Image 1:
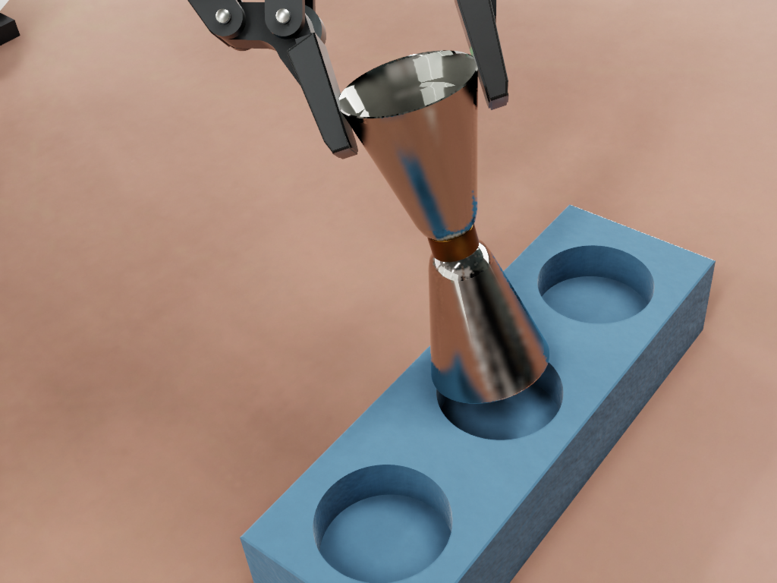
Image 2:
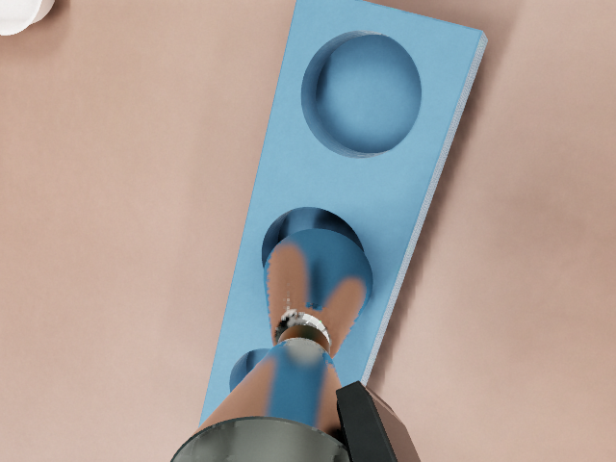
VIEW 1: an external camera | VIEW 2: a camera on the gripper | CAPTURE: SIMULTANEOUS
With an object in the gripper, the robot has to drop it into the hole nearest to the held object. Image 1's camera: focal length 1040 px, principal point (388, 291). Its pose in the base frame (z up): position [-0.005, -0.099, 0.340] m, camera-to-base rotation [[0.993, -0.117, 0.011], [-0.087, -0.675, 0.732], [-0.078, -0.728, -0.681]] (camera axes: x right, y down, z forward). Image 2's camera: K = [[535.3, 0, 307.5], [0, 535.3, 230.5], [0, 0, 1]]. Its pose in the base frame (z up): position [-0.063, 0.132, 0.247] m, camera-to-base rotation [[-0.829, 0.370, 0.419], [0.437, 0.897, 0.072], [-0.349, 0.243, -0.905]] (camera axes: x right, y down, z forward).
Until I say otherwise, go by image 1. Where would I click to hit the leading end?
(490, 363)

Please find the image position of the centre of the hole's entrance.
(499, 390)

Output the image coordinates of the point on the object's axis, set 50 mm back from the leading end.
(457, 254)

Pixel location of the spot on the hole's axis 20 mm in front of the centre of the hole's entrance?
(499, 353)

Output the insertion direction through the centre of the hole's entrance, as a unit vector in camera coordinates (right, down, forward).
[0.08, 0.73, 0.68]

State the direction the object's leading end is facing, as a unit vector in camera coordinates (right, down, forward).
[0.28, 0.80, 0.53]

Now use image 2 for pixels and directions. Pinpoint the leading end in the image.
(317, 280)

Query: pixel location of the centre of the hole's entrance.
(311, 261)

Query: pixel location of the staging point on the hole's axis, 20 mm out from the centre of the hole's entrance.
(294, 276)

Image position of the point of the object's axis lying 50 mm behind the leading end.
(304, 343)

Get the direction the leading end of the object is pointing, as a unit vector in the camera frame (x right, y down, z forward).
[0.10, -0.32, 0.94]

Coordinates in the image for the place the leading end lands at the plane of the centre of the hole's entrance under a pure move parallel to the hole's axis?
(323, 274)

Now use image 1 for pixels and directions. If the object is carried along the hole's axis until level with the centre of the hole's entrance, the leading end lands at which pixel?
(490, 377)

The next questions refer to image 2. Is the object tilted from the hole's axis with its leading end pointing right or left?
Left

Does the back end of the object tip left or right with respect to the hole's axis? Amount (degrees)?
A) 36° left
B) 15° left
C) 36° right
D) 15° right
D

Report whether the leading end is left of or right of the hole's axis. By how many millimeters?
Right, 5.4 mm

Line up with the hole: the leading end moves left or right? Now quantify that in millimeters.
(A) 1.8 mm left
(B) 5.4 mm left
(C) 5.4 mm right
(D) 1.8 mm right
B

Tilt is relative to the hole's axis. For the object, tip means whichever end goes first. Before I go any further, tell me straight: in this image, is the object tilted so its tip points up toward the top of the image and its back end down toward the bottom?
Yes

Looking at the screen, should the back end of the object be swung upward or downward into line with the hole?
upward

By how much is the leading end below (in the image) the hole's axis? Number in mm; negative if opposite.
+5.3

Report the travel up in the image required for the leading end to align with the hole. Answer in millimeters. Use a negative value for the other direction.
+5.3
